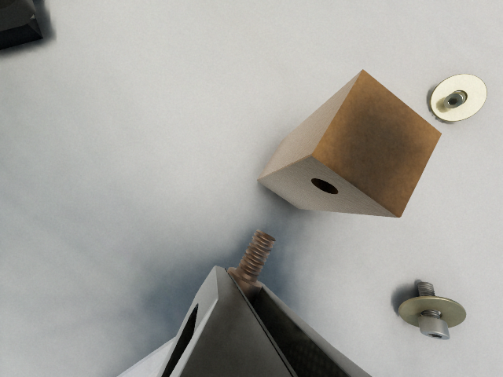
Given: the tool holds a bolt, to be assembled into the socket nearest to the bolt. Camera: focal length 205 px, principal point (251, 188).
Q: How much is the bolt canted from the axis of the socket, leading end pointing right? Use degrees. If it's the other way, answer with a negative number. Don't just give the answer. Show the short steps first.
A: Leading end at (266, 233)
20 mm back along its center line: (240, 287)
If it were straight, that would be at (236, 284)
The difference has a component of 4.7 px right
At about 3.0 px/mm, that's 4.7 / 3.0 = 1.6 mm
Its back end leans asin(1.6 / 20) = 5° that way, so its leading end points left
Answer: -5
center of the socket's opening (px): (324, 186)
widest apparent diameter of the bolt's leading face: 23 px
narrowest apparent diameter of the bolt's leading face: 0 px
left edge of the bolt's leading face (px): (256, 228)
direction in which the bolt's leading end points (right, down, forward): [0.46, -0.87, 0.17]
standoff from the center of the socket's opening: 25.4 mm
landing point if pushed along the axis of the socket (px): (301, 175)
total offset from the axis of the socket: 9.0 mm
